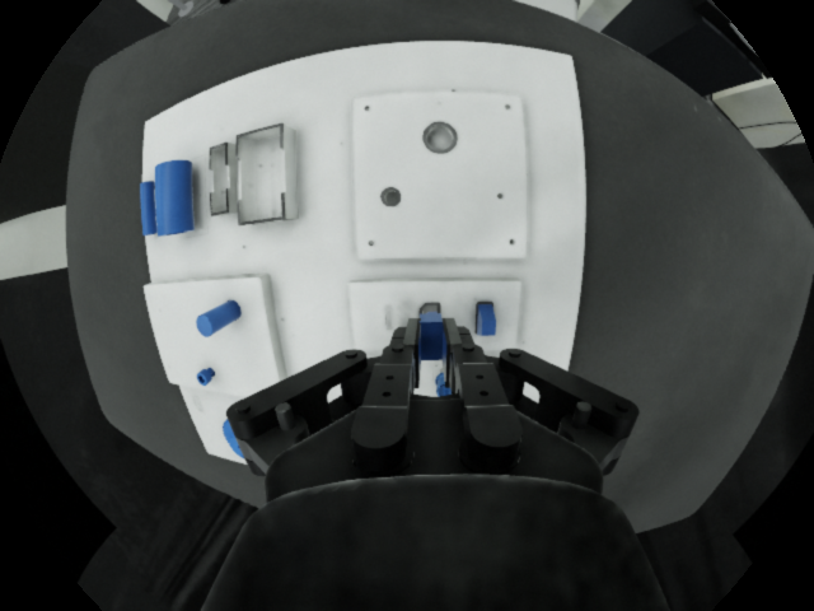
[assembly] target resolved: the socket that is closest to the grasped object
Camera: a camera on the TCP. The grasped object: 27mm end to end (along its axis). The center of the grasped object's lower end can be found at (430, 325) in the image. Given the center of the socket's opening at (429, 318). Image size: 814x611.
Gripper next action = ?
Swing the grasped object's back end 3° farther from the camera, pivoting on its leading end. Move the grasped object 2.5 mm farther from the camera. Then guide it straight in.
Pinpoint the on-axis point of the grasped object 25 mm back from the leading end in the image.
(431, 339)
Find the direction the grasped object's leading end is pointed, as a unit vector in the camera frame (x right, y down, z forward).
[0.06, -0.23, 0.97]
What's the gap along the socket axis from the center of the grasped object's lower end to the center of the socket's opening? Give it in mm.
Unclear from this far: roughly 17 to 37 mm. A closer look would help.
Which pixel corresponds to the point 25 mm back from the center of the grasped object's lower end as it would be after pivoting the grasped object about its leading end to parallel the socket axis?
(430, 342)
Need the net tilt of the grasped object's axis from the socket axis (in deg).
3°
